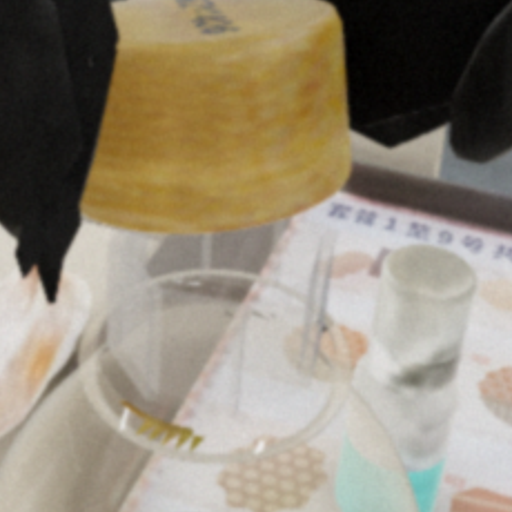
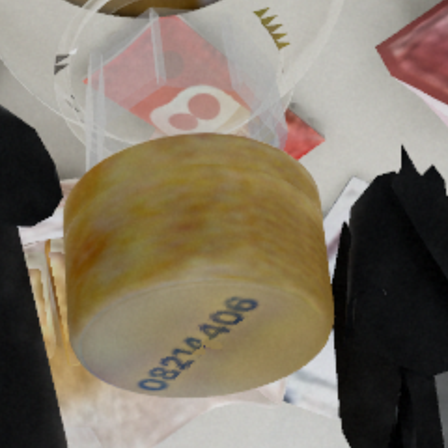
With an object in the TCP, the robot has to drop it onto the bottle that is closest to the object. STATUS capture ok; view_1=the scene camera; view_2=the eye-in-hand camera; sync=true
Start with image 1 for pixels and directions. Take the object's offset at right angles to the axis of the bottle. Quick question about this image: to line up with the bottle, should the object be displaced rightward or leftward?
It should be displaced rightward.

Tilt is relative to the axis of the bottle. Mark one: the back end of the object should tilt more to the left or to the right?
right

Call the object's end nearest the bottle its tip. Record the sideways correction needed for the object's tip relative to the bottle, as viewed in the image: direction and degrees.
Left, 9°

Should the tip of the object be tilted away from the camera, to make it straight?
Yes

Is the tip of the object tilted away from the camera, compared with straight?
No

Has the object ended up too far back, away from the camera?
Yes

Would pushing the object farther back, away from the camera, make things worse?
Yes
